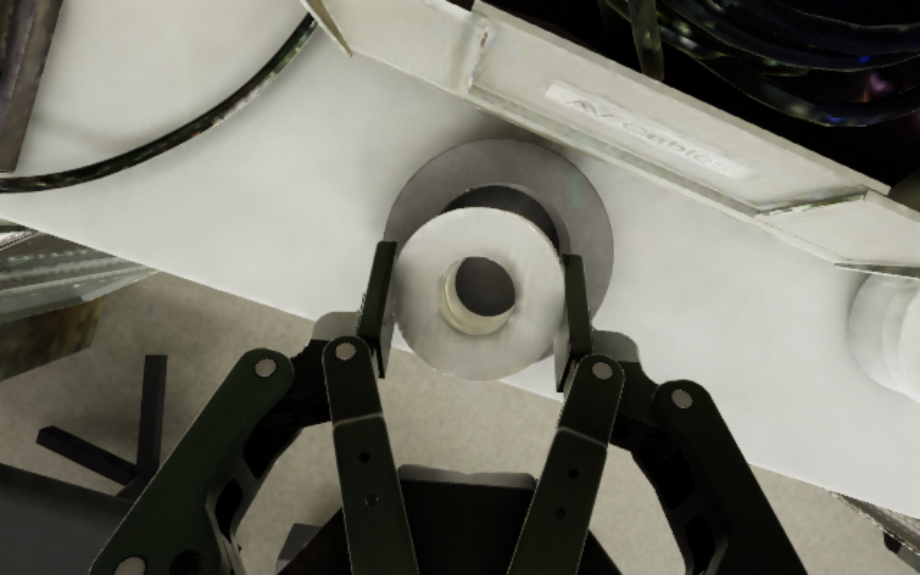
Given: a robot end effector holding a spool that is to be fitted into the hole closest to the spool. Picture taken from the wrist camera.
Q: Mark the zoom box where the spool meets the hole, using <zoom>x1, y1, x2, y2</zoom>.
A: <zoom>300, 140, 640, 480</zoom>
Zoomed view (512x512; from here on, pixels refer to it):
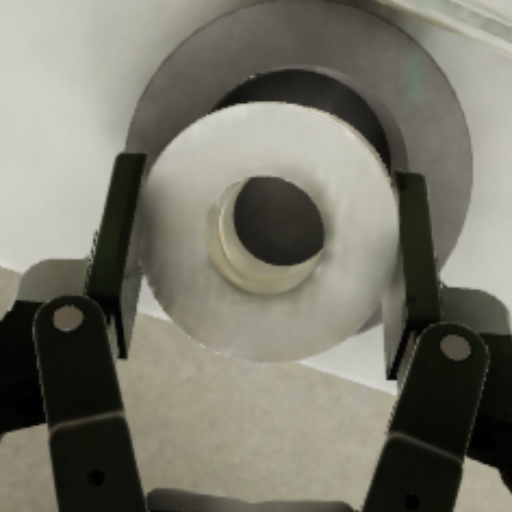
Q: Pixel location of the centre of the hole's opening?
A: (300, 175)
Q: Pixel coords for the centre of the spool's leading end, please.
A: (282, 216)
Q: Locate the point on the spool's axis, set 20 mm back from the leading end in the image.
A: (271, 228)
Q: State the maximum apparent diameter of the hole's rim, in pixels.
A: 221
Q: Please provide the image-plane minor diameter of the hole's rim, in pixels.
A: 216
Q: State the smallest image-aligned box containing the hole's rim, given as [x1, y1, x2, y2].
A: [190, 64, 408, 283]
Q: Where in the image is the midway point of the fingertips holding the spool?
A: (266, 181)
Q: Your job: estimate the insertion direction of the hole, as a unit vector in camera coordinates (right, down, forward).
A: [-0.05, -0.13, 0.99]
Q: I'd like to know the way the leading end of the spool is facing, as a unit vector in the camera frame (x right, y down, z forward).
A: [0.16, -0.12, 0.98]
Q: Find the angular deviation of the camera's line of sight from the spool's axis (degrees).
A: 9
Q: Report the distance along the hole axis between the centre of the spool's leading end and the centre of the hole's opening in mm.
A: Can't tell exactly from nearly end-on: about 0 to 11 mm. A side view would help.
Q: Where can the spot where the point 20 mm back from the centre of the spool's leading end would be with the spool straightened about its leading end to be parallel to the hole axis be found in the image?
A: (292, 228)
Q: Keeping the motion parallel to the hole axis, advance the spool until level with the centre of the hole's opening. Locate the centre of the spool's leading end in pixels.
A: (279, 213)
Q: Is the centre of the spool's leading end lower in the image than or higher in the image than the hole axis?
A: lower
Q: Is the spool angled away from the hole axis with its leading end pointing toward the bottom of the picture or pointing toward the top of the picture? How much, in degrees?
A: 0°
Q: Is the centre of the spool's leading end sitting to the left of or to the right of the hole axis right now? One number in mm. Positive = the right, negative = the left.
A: -4.7
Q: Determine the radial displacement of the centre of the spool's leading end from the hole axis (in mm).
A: 10.0
